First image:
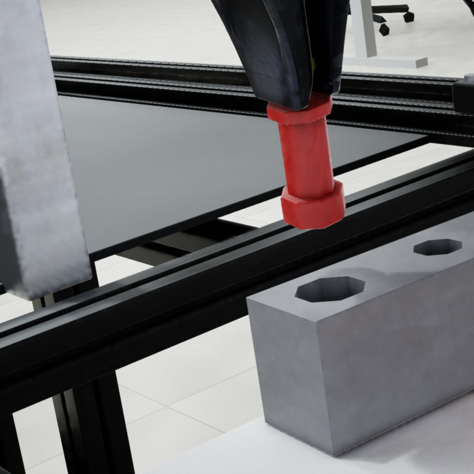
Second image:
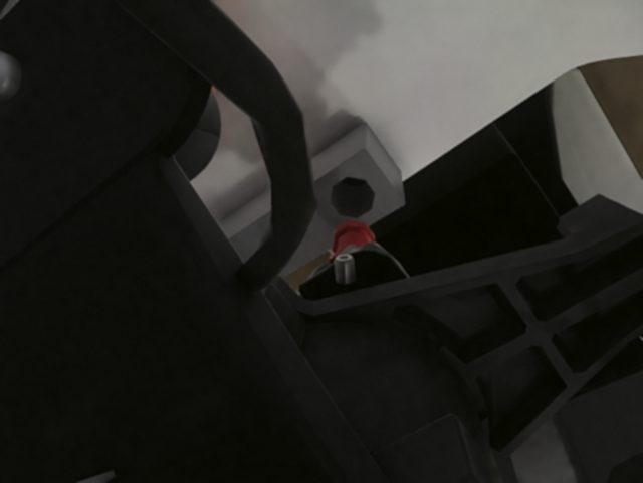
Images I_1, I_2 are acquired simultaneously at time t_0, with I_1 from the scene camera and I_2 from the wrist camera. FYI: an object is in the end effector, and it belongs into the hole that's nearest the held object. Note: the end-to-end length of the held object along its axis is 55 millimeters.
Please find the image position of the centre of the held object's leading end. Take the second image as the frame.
(353, 239)
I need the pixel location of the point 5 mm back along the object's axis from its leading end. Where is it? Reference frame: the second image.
(353, 242)
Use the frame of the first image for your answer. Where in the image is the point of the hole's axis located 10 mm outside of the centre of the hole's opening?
(326, 258)
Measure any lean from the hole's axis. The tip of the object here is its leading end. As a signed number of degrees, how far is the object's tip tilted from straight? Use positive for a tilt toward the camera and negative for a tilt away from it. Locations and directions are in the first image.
-10.6°
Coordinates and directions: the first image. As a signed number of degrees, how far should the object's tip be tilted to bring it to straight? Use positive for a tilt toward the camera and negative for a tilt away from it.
+10.6°
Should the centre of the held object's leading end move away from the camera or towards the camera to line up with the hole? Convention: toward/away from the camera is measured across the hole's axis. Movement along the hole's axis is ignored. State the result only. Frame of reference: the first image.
Towards
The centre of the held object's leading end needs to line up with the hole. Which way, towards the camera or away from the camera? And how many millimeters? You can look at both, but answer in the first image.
Towards, 12.2 mm
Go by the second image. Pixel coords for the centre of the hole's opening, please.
(352, 198)
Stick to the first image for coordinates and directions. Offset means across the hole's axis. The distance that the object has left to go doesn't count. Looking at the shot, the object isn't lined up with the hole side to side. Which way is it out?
Left
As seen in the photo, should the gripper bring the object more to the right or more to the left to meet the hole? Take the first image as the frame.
It should bring it more to the right.
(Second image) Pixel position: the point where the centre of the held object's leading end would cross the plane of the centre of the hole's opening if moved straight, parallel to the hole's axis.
(355, 219)
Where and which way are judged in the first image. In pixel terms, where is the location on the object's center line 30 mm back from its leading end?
(303, 129)
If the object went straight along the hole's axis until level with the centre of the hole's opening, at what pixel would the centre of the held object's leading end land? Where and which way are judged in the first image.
(323, 276)
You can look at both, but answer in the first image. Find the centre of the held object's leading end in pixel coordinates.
(315, 216)
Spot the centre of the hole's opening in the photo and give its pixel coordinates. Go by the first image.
(330, 289)
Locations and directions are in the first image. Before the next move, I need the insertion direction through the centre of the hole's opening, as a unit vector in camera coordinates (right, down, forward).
[0.15, 0.95, 0.29]
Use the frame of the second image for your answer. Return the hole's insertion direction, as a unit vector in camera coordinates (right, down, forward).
[0.09, -0.50, 0.86]
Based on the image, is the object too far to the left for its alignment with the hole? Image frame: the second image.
No
